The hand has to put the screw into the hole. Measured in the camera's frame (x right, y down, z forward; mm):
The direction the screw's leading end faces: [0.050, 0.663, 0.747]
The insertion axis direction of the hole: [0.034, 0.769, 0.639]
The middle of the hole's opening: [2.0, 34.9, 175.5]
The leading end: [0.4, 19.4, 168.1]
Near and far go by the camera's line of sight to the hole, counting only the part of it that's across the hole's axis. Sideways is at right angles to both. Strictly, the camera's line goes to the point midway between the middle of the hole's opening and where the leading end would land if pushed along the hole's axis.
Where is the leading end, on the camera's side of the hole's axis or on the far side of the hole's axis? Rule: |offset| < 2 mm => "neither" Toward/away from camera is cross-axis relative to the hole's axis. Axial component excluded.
far side
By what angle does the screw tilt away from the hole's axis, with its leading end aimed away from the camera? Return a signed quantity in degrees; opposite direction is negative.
9
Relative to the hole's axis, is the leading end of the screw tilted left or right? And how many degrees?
right, 1 degree
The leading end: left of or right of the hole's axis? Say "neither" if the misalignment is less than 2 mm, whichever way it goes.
neither
